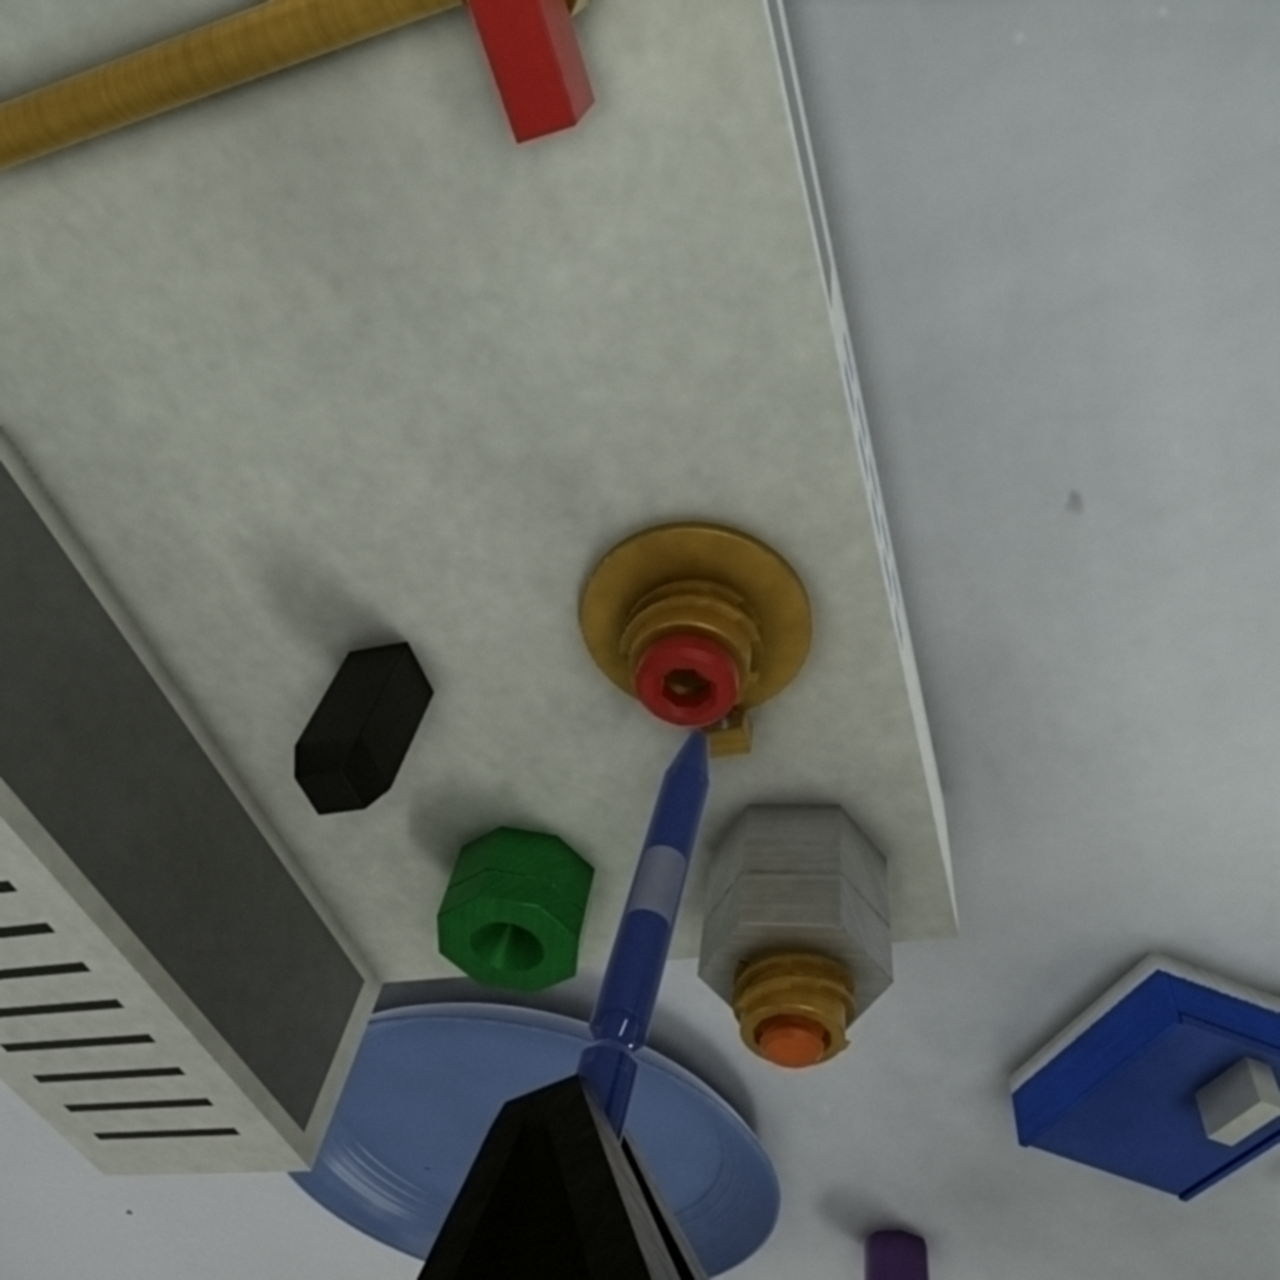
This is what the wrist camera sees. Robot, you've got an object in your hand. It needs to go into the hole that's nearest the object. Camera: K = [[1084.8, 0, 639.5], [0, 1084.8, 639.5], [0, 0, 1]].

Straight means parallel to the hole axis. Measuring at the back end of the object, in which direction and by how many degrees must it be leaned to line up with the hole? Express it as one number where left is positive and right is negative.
-5.0°
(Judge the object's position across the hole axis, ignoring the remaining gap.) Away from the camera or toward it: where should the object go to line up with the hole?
Toward it
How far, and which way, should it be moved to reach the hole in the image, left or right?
3.5 mm left
